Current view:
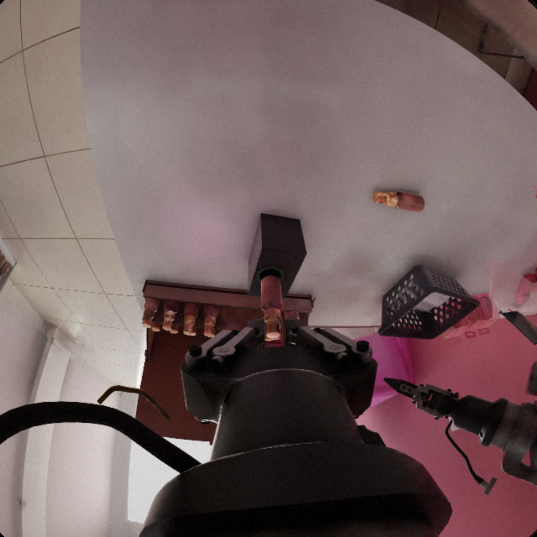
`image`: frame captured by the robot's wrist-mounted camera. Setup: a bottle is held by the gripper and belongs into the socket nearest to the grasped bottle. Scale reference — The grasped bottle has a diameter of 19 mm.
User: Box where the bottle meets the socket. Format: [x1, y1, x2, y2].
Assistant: [210, 250, 320, 360]
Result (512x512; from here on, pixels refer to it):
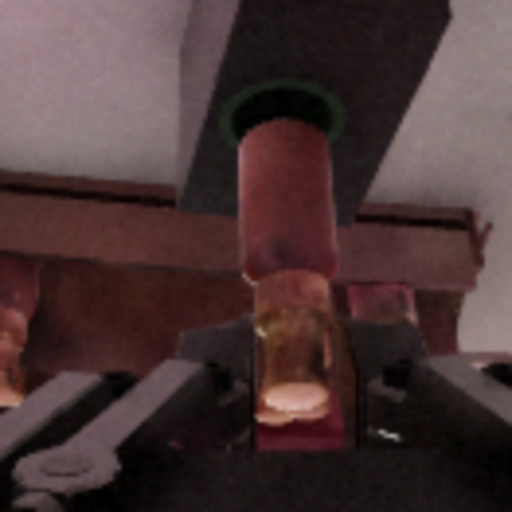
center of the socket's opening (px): (282, 121)
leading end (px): (283, 142)
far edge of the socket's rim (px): (284, 153)
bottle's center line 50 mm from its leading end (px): (296, 359)
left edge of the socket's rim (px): (230, 124)
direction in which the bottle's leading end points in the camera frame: [-0.04, -0.78, 0.62]
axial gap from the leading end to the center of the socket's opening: 7.3 mm
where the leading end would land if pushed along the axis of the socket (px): (282, 115)
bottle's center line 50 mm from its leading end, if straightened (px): (295, 353)
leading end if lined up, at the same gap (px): (283, 148)

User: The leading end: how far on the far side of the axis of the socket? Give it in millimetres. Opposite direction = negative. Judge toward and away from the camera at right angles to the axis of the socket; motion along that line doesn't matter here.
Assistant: -2.0

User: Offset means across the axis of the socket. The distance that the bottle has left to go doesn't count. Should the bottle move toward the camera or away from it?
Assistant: away

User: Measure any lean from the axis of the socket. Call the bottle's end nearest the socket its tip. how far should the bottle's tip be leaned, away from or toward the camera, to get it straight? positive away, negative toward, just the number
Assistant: +3°

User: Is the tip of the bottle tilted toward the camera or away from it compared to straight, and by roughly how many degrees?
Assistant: Toward the camera, 3°
